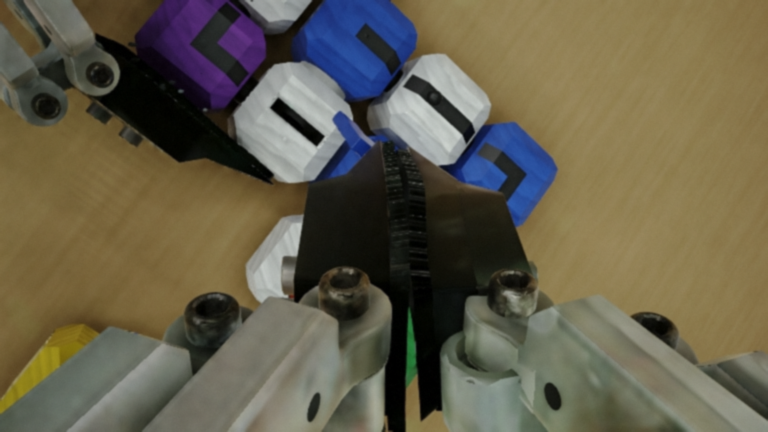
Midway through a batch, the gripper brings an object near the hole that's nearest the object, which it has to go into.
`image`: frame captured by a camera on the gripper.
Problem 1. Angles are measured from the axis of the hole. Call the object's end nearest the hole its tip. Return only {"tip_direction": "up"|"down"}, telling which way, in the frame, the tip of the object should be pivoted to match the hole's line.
{"tip_direction": "down"}
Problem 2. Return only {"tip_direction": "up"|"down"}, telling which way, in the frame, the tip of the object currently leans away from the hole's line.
{"tip_direction": "up"}
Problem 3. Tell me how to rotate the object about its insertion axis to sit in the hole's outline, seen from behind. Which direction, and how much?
Clockwise, 2 degrees
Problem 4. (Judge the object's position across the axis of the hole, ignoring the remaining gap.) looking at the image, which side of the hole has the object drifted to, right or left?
right
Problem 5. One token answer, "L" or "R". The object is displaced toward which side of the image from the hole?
R
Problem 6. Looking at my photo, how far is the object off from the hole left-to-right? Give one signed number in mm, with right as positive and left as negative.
+8 mm
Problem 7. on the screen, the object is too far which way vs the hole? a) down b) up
a
